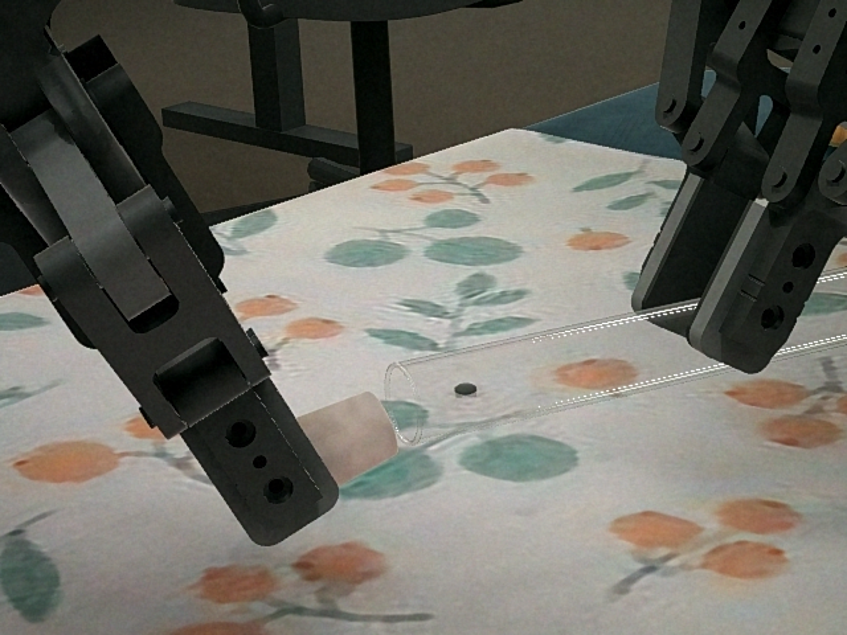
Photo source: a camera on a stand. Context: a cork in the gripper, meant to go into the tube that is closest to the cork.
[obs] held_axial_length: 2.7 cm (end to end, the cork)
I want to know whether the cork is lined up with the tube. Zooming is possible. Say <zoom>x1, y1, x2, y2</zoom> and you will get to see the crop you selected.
<zoom>280, 280, 500, 500</zoom>
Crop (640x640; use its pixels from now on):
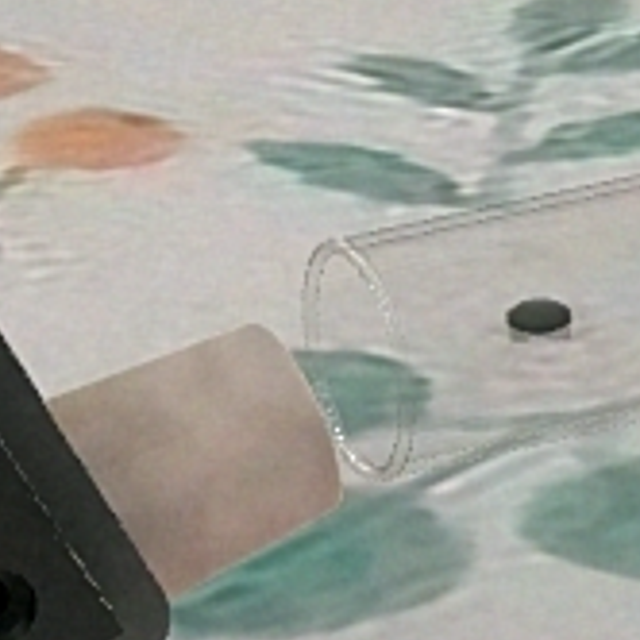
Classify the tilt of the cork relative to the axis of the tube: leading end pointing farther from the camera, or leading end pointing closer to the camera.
Closer
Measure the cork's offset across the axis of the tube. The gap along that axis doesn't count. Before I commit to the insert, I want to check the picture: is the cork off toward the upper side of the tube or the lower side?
It's off toward the lower side in the picture.
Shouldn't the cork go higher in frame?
Yes
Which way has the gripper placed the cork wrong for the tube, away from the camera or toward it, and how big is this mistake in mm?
Toward the camera, 5.5 mm.
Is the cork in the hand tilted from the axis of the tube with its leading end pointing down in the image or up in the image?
Up
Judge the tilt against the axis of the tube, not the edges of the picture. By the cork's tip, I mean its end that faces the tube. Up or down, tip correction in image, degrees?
Down 12°
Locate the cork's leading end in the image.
(297, 413)
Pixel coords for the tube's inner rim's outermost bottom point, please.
(374, 469)
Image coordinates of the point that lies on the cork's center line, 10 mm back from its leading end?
(183, 466)
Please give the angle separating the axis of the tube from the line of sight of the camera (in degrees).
69
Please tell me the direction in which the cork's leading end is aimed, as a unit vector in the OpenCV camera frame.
[0.88, -0.39, 0.28]
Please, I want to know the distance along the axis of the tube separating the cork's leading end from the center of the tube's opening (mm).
7.3
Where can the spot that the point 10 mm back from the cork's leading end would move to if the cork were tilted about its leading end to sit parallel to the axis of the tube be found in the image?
(178, 440)
